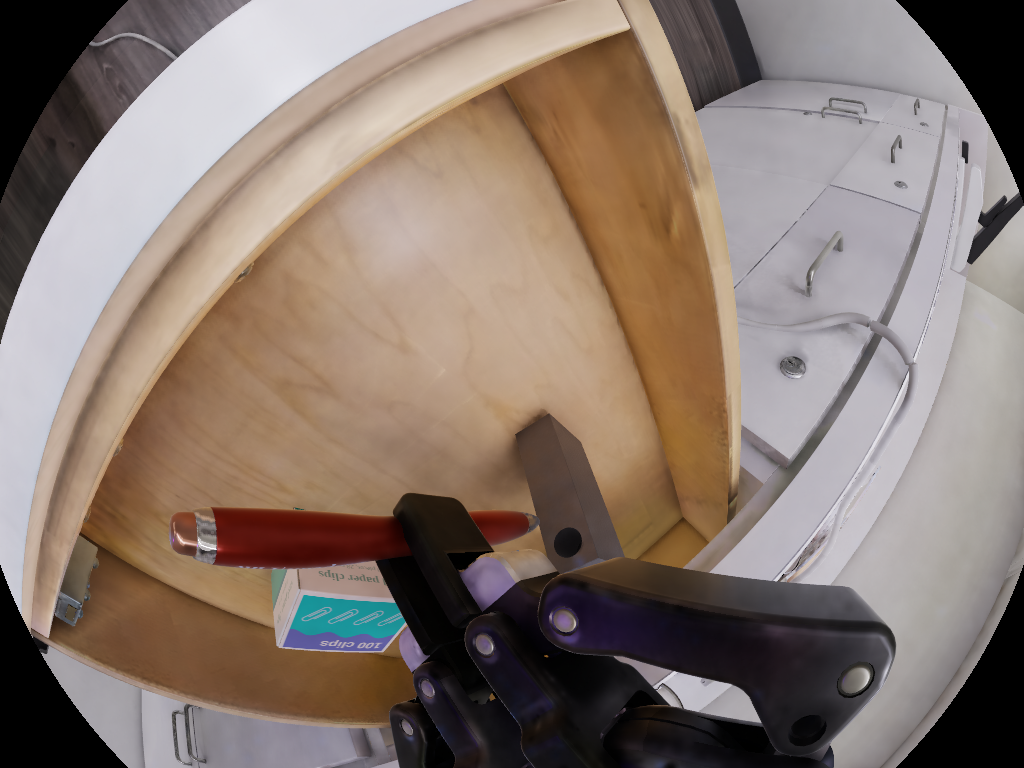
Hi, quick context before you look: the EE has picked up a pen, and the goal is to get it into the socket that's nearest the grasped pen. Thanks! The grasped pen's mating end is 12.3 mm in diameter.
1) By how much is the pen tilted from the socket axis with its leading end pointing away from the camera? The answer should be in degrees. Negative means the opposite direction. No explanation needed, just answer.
12
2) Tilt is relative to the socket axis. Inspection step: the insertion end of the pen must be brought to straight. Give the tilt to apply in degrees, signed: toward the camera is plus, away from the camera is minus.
12°
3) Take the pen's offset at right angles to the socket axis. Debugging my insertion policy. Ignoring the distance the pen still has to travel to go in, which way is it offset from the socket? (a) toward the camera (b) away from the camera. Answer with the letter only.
b
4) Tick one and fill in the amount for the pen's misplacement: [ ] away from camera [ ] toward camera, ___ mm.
Away from camera, 2.4 mm
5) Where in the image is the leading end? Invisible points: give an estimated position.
[536, 521]
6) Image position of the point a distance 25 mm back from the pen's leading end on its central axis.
[505, 525]
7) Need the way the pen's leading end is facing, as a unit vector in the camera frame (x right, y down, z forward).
[0.51, 0.25, 0.82]
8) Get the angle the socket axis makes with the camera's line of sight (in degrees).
30
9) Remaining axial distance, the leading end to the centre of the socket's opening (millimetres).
27.8 mm
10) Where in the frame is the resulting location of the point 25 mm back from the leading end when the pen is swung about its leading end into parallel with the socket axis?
[501, 505]
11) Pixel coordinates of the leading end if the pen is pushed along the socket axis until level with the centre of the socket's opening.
[566, 534]
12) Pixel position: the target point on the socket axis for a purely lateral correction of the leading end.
[537, 530]
